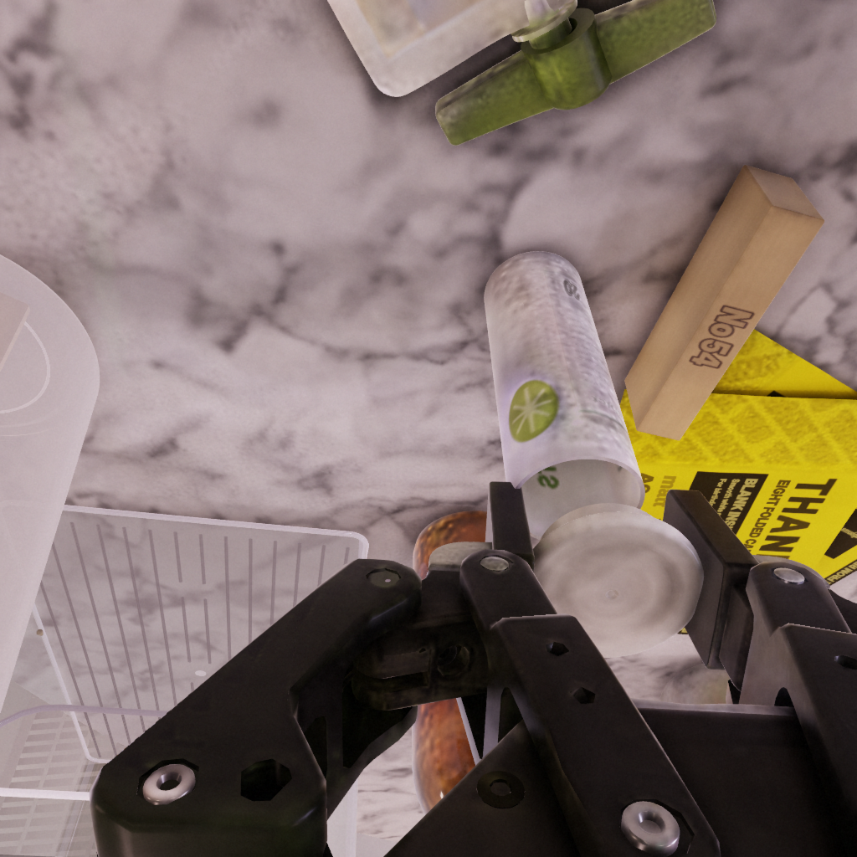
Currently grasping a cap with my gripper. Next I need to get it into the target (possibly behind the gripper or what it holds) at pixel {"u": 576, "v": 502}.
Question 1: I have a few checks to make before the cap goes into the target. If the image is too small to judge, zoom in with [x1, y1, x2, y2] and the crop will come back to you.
[520, 430, 790, 700]
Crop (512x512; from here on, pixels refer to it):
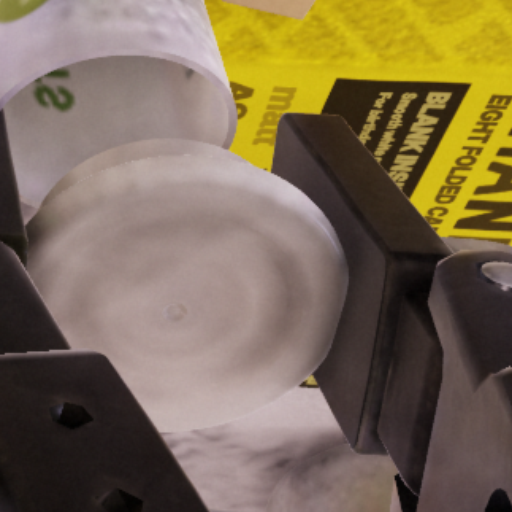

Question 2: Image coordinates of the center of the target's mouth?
[107, 137]

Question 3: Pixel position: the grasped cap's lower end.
[156, 242]

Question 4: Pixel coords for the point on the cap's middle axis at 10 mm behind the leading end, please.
[172, 306]

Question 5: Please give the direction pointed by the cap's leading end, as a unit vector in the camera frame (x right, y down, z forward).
[0.04, -0.50, 0.87]

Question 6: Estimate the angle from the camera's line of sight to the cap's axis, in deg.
41

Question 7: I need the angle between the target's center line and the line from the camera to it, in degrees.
51

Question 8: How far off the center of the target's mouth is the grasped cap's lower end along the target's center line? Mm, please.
15.9 mm

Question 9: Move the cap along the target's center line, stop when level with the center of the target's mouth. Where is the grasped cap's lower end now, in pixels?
[131, 129]

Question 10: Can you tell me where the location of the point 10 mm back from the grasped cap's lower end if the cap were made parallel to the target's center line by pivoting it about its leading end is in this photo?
[174, 322]

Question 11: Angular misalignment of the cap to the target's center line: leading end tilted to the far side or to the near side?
Far side

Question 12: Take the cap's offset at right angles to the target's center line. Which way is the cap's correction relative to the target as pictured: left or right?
Left

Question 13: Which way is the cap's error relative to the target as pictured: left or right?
Right
